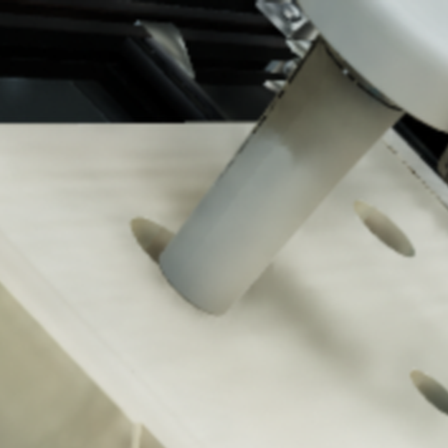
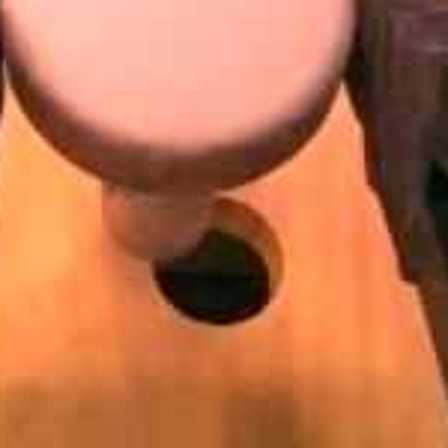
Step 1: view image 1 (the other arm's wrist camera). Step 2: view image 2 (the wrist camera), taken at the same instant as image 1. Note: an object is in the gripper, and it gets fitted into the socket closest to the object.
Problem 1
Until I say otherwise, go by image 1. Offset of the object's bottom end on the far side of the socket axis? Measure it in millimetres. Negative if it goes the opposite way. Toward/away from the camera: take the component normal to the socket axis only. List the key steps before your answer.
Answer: Image 1: bottom at [192, 286], socket at [171, 253]
Image 2: bottom at [155, 209], socket at [217, 259]
Let g be the gap along the axis, d the offset away from image 1's camera, and s the offset to the right in image 1
s ≈ 5.7 mm
In image 1 it looks -1.8 mm out along the axis: 0.94 g + 0.33 d = -1.8
In image 2 it looks 3.8 mm out along the axis: 0.34 g - 0.8 d - 0.5 s = 3.8
Solving: g = 0.9 mm, d = -7.9 mm
Answer: -7.9
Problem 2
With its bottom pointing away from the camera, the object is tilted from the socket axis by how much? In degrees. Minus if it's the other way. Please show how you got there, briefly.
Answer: If it were straight, the object would be seen about 70° from end-on
It's seen about 69° from end-on
Its top leans 70 - 69 = 1° towards the camera, so its bottom points away from the camera
Answer: 1
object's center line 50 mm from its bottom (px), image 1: [395, 29]
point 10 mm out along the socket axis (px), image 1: [208, 205]
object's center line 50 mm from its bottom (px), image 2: [175, 16]
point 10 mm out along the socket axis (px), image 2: [224, 231]
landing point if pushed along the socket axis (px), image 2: [155, 212]
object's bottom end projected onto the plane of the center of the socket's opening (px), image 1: [188, 290]
